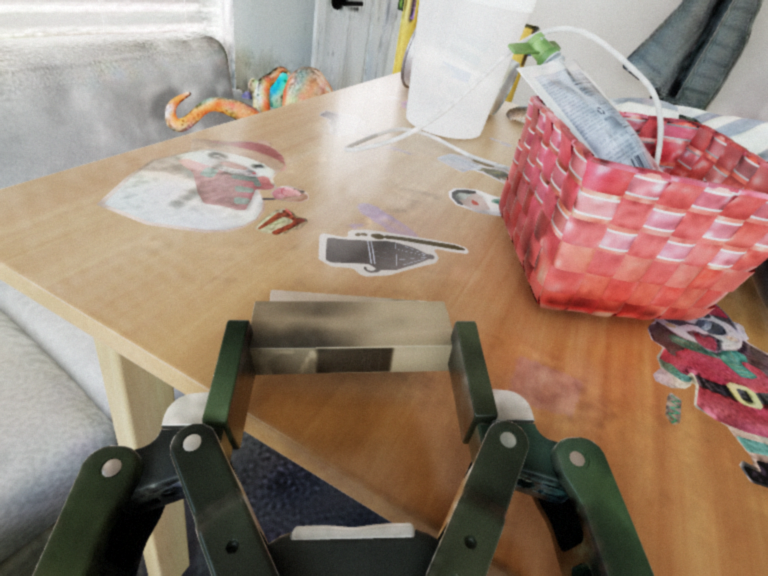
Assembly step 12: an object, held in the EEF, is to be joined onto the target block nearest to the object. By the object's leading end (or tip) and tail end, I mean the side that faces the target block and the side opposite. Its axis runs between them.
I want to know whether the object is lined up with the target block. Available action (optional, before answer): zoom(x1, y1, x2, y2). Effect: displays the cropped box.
zoom(140, 80, 600, 540)
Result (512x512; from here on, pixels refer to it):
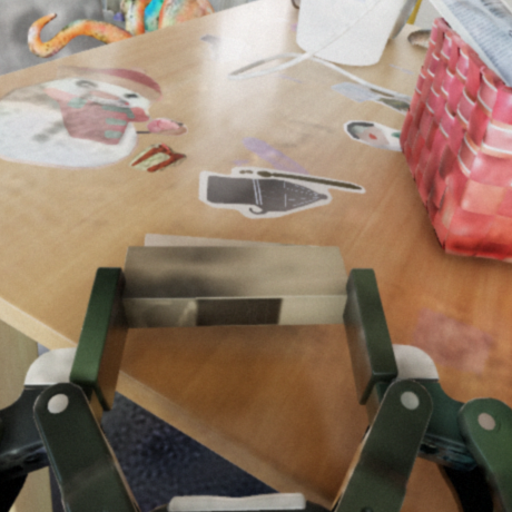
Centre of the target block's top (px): x=236, y=258
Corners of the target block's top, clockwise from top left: x=145, y=231, x=320, y=245, x=331, y=286, x=138, y=274
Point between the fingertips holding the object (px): x=239, y=265
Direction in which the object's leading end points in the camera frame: [-0.09, 0.76, 0.64]
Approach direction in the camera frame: [-0.18, 0.77, 0.61]
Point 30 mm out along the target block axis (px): x=247, y=199
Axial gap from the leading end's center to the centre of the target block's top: 6.2 mm
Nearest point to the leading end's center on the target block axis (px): x=238, y=247
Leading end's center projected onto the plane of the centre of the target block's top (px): x=233, y=311
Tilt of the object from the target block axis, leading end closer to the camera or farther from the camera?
Farther
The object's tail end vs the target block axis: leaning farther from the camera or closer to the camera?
Closer
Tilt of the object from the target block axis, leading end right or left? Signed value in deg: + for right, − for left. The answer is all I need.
5
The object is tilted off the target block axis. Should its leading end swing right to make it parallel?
No
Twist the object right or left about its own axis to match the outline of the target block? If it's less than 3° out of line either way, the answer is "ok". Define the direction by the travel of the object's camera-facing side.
ok
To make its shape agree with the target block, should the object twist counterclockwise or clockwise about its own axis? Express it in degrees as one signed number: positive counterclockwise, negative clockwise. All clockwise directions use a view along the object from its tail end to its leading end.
-1
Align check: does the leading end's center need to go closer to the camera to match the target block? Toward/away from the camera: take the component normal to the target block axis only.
No
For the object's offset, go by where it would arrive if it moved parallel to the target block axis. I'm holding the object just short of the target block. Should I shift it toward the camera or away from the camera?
I should shift it away from the camera.
